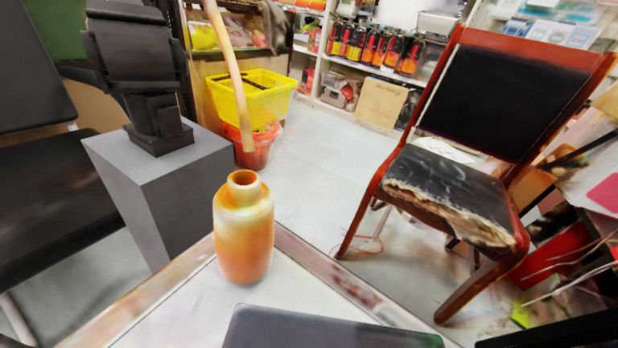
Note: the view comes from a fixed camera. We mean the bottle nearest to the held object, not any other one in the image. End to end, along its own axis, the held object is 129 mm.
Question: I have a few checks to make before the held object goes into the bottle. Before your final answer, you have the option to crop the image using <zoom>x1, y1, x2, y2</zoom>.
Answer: <zoom>190, 100, 300, 210</zoom>
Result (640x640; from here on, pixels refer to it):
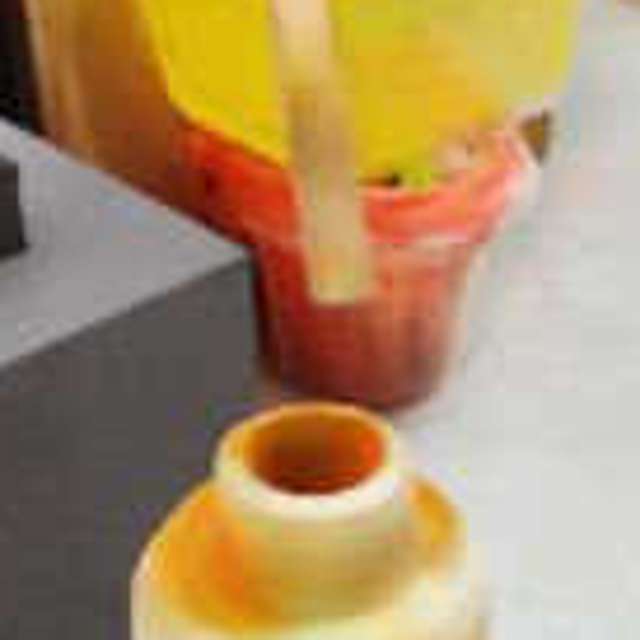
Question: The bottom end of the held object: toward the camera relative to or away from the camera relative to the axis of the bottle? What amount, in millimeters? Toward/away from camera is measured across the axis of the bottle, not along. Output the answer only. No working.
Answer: away, 3.9 mm
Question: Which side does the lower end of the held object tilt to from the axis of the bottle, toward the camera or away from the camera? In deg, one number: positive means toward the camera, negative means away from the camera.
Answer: +22.2
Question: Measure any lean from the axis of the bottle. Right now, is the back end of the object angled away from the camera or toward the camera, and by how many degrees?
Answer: Away from the camera, 22.2 degrees
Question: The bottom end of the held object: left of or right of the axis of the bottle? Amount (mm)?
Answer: right, 3.5 mm
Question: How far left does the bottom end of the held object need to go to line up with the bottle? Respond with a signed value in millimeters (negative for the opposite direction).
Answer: +3.5
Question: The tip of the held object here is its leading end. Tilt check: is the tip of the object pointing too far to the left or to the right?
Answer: right
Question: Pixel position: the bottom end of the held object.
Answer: x=347, y=303
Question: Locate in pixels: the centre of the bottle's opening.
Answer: x=315, y=454
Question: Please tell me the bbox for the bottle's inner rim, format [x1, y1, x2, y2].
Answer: [245, 414, 383, 496]
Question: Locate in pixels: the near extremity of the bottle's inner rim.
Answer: x=315, y=498
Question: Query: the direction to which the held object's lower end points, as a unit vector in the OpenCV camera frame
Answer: [0.17, 0.93, 0.34]
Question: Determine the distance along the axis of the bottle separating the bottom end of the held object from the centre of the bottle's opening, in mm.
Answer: 17.5 mm
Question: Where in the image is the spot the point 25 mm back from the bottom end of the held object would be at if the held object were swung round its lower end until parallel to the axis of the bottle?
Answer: x=347, y=80
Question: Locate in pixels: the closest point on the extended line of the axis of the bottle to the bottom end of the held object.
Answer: x=312, y=323
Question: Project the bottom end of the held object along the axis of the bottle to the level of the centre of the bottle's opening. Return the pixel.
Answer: x=347, y=431
